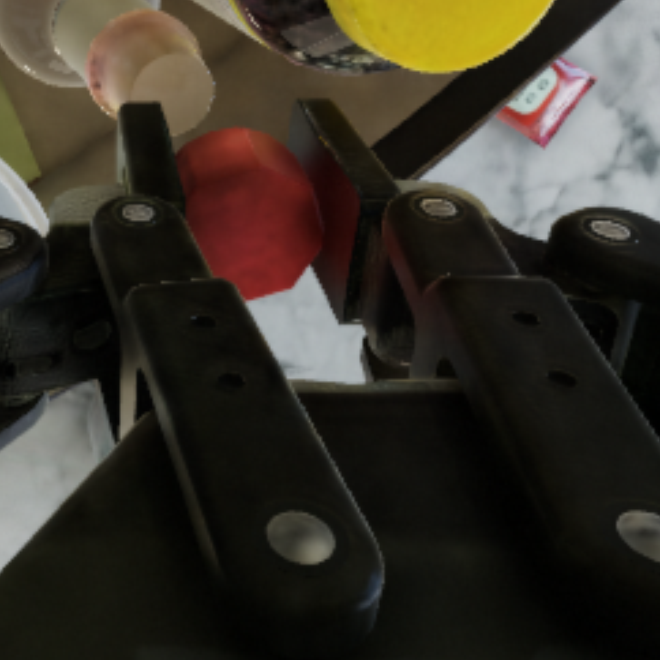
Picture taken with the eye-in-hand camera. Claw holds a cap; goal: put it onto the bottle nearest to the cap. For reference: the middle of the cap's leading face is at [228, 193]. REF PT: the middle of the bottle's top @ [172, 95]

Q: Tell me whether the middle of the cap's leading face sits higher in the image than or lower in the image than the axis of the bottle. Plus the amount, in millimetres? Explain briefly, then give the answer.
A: Leading end at [228, 193], bottle at [172, 95]
Gap along the axis ≈ 41.4 mm
Pushed straight on, it lands at [154, 114]
Its miss has a component of 18.6 px toward the bottom of the picture
Scale that way ≈ 4.59 px/mm
Offset = 18.6 / 4.59 = 4.1 mm
Answer: Lower, 4.1 mm

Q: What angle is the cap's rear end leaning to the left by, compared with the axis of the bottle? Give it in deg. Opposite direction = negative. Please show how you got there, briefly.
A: Leading end at [228, 193]
10 mm back along its center line: [240, 223]
If it were straight, that would be at [252, 218]
The difference has a component of 10.7 px to the left
At about 6.0 px/mm, that's 10.7 / 6.0 = 1.8 mm
Its rear end leans asin(1.8 / 10) = 10° that way, so its leading end points to the right
Answer: 10

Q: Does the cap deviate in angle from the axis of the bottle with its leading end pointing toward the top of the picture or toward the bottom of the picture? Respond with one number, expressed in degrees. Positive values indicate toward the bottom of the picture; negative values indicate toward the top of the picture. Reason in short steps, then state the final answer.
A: Leading end at [228, 193]
10 mm back along its center line: [240, 223]
If it were straight, that would be at [252, 218]
The difference has a component of 4.8 px toward the bottom of the picture
At about 5.73 px/mm, that's 4.8 / 5.73 = 0.8 mm
Its rear end leans asin(0.8 / 10) = 5° that way, so its leading end points toward the top of the picture
Answer: -5

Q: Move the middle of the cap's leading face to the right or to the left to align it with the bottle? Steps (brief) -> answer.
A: Leading end at [228, 193], bottle at [172, 95]
Gap along the axis ≈ 41.4 mm
Pushed straight on, it lands at [154, 114]
Its miss has a component of 16.9 px to the left
Scale that way ≈ 4.65 px/mm
Offset = 16.9 / 4.65 = 3.6 mm
Answer: Right

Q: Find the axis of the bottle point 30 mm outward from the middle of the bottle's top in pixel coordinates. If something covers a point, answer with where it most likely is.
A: [226, 146]

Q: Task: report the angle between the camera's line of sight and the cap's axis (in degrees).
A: 31°

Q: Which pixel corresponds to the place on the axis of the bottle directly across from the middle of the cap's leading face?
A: [251, 170]
